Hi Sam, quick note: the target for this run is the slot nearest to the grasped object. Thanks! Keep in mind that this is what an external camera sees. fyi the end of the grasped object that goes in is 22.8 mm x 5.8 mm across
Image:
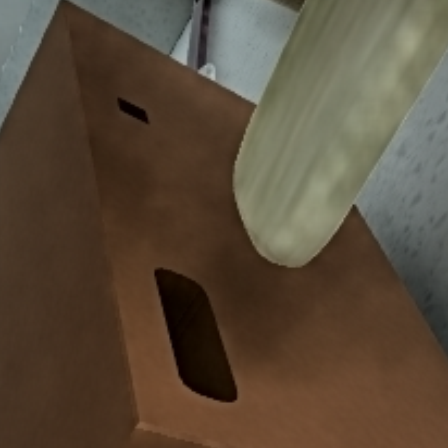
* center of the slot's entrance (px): (194, 330)
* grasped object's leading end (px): (258, 233)
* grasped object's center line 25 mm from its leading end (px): (366, 36)
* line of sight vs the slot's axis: 61.3 degrees
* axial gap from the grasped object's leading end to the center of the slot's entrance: 16.0 mm
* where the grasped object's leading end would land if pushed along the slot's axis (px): (190, 332)
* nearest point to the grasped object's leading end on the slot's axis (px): (261, 233)

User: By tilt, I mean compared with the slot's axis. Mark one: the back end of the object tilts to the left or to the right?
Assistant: left

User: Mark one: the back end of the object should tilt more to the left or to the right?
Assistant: right

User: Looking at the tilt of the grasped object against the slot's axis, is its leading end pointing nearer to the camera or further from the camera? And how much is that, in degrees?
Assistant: further, 5.4 degrees

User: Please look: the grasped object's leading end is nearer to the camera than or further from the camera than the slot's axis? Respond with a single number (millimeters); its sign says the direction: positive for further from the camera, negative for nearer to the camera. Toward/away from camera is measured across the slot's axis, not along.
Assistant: -0.8

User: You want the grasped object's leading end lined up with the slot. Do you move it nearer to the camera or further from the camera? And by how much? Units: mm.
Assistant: further, 0.8 mm
